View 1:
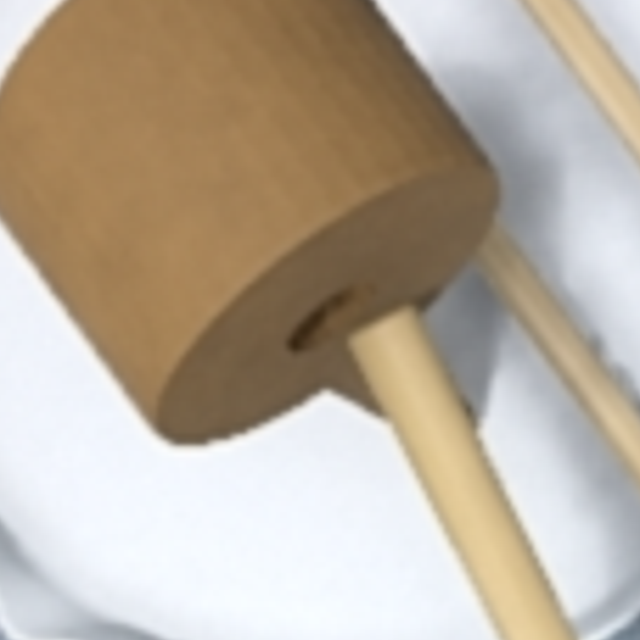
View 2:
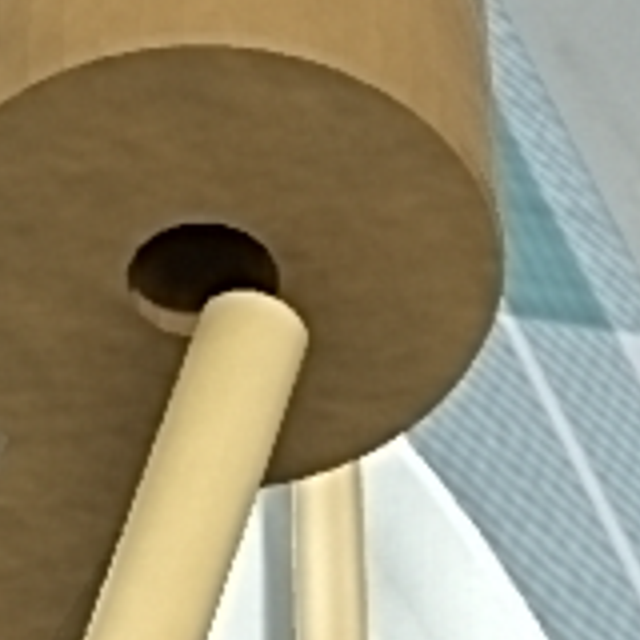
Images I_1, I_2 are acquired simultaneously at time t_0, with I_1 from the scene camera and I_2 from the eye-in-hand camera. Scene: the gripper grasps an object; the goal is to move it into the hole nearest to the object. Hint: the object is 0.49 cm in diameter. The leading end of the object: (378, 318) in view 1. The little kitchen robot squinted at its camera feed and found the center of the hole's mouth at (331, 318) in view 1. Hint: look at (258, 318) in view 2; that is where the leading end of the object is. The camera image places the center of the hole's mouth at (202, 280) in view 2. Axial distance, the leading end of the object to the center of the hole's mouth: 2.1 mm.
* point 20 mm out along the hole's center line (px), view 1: (510, 565)
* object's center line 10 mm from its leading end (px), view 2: (196, 496)
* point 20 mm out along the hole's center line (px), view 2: (201, 597)
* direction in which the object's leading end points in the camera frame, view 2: [0.27, -0.81, 0.52]
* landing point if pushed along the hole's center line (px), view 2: (258, 287)
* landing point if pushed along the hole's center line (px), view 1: (359, 292)
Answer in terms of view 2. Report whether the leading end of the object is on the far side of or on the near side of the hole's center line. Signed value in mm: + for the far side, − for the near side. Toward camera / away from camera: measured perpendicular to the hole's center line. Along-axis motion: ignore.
0.4
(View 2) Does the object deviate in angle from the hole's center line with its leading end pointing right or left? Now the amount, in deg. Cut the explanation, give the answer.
16.2 degrees right
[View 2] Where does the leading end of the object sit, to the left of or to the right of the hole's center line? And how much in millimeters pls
2.5 mm right
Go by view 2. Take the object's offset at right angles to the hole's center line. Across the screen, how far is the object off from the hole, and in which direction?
2.5 mm to the right
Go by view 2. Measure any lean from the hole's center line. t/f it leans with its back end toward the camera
false
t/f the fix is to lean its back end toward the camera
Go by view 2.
true
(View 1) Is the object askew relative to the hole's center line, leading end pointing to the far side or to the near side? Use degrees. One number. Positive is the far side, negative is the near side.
-18.0
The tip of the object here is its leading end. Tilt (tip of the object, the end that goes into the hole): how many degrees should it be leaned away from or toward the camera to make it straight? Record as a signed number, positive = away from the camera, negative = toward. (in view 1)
18.0°
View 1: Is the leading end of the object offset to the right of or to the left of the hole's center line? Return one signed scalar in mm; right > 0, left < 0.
2.4
